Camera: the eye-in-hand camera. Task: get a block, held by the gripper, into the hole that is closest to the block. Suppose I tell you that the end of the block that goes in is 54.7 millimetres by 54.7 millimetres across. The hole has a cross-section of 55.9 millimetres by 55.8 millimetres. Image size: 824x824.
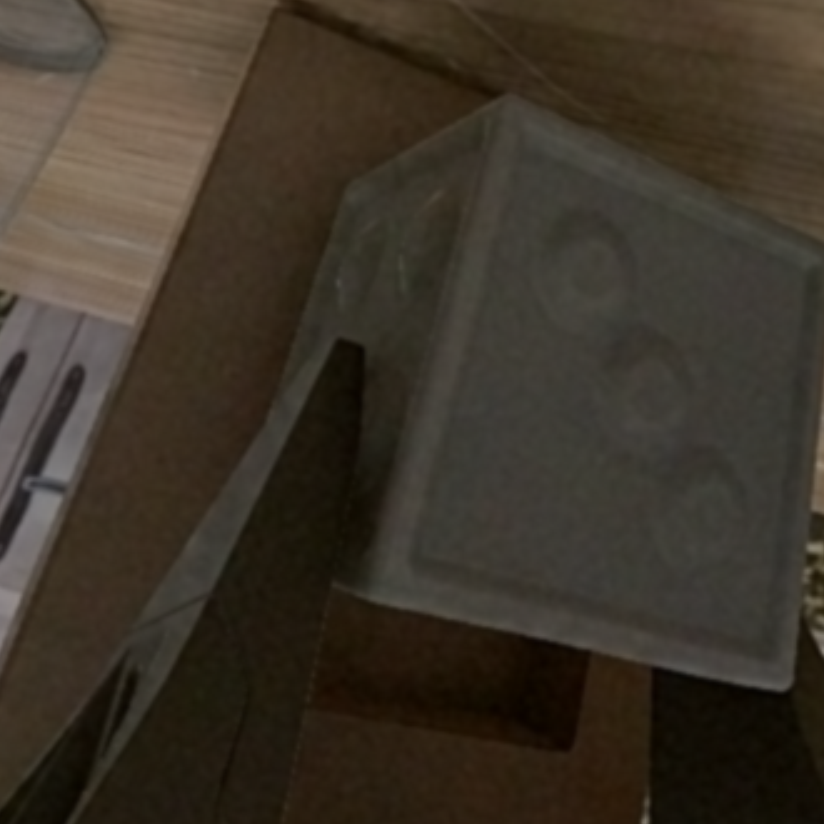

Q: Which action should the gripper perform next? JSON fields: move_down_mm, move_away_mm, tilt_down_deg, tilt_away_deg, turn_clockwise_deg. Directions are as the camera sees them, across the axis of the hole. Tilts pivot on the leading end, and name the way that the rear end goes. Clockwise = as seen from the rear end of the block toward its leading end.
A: {"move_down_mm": 22.0, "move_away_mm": 11.0, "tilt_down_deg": -1, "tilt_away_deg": -5, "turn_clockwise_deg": 0}

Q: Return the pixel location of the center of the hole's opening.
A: (465, 540)

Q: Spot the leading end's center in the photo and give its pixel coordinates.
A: (448, 396)

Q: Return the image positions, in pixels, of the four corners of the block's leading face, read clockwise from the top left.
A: (345, 180), (616, 288), (551, 612), (223, 539)

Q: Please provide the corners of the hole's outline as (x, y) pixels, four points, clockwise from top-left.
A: (362, 331), (634, 418), (572, 755), (247, 698)

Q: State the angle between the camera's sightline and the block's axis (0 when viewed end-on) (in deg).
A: 25.0°

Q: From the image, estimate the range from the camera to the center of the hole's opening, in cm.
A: 17.9 cm

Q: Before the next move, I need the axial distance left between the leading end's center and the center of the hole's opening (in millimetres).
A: 13.6 mm

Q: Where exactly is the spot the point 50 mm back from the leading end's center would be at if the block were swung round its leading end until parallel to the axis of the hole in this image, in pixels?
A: (597, 381)

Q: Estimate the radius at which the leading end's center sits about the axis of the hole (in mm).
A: 24.6 mm
